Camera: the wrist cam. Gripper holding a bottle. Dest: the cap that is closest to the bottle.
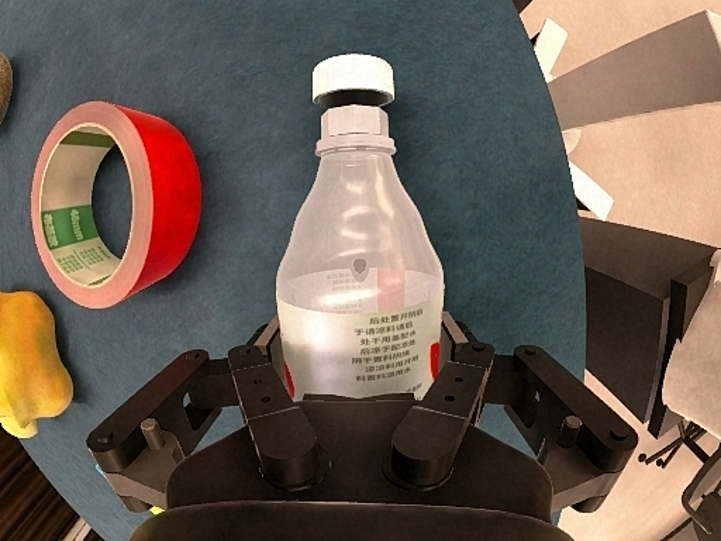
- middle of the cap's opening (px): (353, 99)
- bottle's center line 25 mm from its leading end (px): (356, 174)
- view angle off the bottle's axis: 74 deg
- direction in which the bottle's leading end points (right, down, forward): [-0.03, -0.98, -0.21]
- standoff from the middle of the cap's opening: 5 mm
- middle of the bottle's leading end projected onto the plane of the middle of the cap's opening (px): (353, 101)
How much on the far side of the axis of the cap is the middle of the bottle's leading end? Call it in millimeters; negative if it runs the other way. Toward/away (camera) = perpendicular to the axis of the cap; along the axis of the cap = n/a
+3
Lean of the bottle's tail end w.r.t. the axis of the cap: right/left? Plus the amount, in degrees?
0 deg
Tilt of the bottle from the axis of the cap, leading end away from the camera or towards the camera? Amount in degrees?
2 deg away
